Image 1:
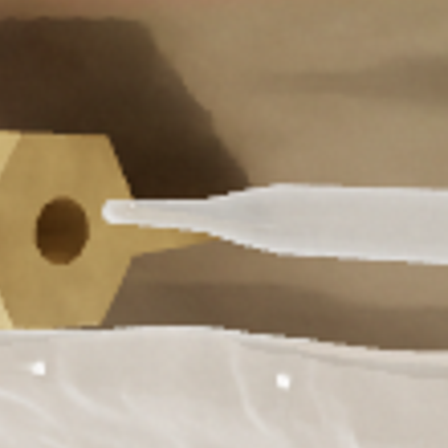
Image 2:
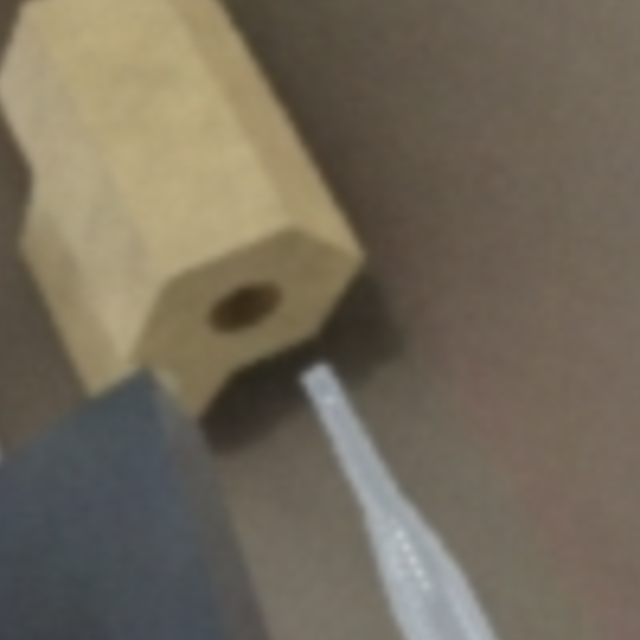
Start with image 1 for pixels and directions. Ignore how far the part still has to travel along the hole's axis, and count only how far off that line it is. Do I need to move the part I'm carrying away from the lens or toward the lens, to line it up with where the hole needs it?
I need to move it away from the lens.

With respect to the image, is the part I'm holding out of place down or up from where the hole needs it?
up

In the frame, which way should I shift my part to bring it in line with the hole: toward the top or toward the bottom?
bottom

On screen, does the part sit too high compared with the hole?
Yes
